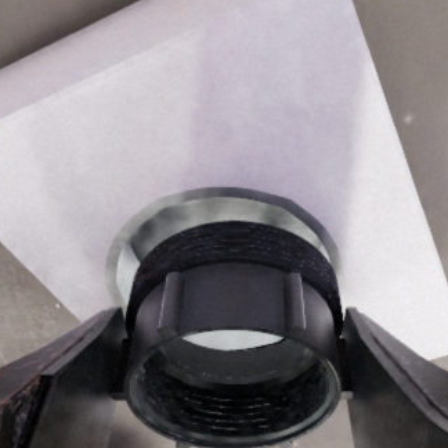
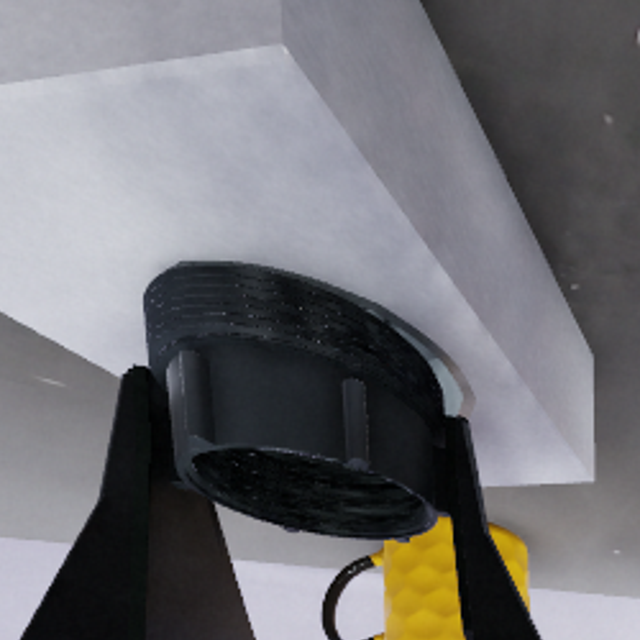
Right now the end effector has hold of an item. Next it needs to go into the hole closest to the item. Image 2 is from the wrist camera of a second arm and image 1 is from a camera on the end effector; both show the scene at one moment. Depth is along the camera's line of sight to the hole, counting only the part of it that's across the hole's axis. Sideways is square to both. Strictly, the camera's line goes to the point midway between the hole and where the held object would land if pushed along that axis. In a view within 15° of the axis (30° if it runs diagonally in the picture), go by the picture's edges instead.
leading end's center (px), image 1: (237, 295)
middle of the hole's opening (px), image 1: (225, 282)
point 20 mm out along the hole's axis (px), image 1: (223, 340)
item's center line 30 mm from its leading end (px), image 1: (235, 389)
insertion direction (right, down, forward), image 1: [-0.04, -0.63, 0.77]
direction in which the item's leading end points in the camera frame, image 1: [-0.02, -0.65, 0.76]
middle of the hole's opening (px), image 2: (331, 371)
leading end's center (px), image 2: (309, 360)
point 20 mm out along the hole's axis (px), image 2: (335, 456)
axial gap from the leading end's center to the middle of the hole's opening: 1 mm
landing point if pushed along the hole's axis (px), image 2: (309, 357)
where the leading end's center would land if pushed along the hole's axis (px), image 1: (237, 293)

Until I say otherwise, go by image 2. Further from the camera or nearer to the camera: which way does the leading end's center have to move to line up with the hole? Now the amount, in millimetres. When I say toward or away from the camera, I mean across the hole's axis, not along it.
further, 3 mm

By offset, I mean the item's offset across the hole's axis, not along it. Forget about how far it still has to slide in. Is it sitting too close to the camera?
Yes

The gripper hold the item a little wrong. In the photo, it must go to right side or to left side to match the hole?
Right side
